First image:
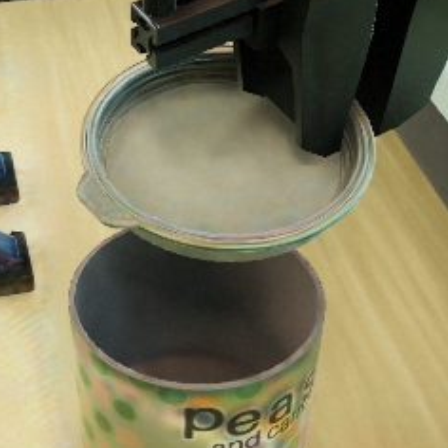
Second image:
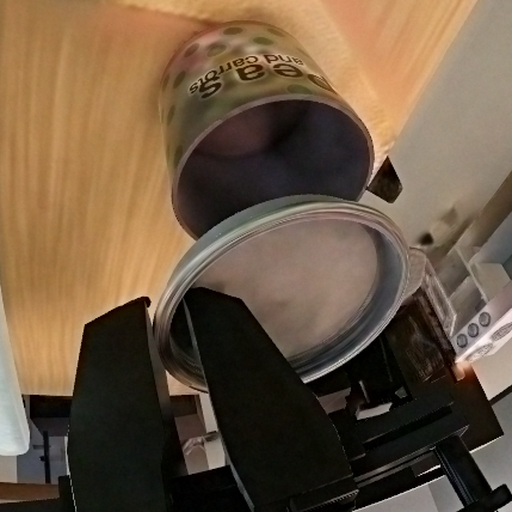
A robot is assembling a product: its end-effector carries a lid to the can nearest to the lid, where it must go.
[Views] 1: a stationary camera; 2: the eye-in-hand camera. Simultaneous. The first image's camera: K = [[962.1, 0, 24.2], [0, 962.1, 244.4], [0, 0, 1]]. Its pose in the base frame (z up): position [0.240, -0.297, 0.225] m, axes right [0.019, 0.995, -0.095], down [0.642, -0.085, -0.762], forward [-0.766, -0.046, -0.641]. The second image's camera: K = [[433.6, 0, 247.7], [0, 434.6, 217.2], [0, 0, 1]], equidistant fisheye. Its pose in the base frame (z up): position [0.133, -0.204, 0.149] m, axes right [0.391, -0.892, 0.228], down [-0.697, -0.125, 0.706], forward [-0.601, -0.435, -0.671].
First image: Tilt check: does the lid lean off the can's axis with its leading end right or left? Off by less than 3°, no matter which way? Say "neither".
neither
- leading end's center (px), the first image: [221, 164]
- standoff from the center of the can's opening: 33.8 mm
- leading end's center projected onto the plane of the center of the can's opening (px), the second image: [248, 200]
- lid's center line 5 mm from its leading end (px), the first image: [223, 148]
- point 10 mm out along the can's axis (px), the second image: [287, 211]
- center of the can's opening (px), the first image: [194, 292]
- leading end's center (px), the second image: [280, 293]
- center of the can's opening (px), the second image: [277, 187]
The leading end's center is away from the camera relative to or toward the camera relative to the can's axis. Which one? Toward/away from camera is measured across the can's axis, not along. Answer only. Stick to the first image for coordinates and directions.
away
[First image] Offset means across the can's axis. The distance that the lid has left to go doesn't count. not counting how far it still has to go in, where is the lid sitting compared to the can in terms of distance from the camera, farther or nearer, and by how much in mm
farther, 7.8 mm
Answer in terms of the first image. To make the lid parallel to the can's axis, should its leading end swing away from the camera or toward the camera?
toward
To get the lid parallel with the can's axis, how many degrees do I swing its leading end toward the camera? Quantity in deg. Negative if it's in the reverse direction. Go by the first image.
10
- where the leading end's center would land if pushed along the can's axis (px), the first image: [216, 272]
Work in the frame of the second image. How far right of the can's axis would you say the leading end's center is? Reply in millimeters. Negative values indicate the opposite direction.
-9.4
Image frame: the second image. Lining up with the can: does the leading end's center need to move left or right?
right
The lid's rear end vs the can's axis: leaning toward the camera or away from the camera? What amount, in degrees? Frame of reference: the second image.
toward, 8°
